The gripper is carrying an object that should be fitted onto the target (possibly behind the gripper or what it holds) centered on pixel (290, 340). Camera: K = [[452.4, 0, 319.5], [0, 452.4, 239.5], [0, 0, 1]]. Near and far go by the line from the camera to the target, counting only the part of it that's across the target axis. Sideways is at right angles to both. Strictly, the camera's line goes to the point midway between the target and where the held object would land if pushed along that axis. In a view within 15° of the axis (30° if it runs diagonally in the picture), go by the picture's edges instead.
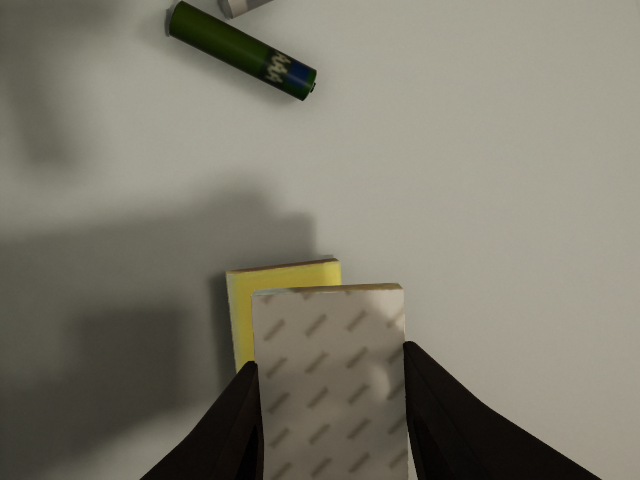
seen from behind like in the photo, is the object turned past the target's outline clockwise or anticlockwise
clockwise
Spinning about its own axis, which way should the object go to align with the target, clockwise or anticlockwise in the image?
It should go anticlockwise.
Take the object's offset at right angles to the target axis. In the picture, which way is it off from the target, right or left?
right
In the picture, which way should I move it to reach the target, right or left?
left
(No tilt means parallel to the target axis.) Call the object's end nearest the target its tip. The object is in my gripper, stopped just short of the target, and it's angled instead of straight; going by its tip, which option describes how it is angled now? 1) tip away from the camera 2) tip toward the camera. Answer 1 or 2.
1
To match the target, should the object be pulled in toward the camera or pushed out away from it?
Pushed out
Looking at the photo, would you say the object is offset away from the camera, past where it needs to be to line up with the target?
No
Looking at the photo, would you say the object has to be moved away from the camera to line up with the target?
Yes
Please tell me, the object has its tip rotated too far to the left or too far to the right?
Too far to the right.
